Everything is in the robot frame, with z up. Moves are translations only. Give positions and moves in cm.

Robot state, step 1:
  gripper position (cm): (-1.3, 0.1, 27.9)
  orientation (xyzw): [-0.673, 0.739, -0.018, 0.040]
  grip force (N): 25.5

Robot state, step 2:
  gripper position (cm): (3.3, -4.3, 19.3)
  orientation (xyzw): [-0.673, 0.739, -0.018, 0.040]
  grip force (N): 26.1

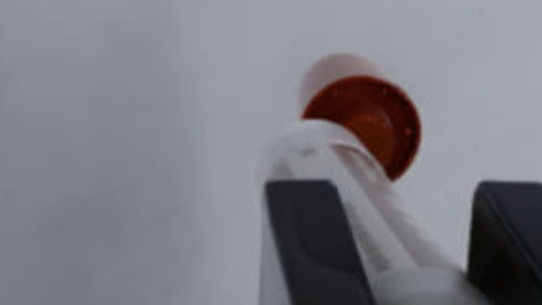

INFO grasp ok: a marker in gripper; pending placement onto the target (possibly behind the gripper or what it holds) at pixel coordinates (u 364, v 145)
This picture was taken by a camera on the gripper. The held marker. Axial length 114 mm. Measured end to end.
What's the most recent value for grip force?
26.1 N

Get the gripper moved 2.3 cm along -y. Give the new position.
(3.3, -6.6, 19.3)
